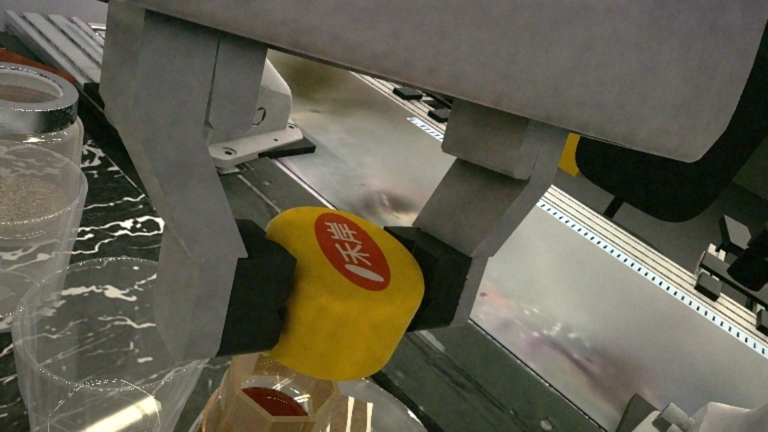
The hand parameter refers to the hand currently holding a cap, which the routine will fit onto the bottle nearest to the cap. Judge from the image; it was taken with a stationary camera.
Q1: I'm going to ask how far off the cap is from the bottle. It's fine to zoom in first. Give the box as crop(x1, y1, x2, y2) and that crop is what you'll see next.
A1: crop(190, 132, 490, 432)
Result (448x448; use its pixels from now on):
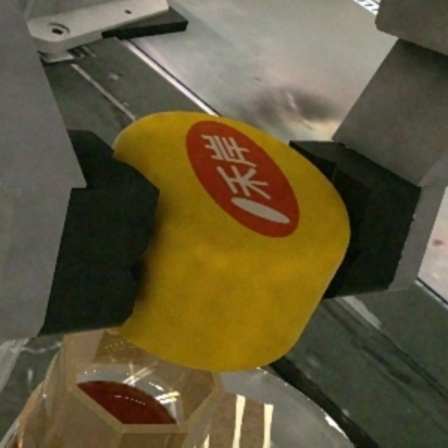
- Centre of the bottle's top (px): (145, 362)
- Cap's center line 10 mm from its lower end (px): (220, 218)
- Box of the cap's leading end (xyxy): [72, 202, 302, 373]
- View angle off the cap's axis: 52.3°
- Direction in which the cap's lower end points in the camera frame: [-0.39, 0.82, 0.41]
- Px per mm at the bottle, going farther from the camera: 5.2
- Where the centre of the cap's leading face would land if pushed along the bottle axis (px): (141, 397)
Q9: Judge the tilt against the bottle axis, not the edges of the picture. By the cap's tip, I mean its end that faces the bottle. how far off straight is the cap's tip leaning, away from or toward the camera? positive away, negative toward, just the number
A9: -4.1°
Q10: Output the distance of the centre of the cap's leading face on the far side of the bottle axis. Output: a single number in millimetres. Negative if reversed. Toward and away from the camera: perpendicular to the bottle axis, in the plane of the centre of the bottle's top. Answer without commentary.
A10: -6.2
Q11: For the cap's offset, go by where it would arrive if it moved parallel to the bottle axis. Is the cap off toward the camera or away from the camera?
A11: toward the camera
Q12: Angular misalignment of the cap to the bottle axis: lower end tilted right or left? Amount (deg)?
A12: 1.2° left
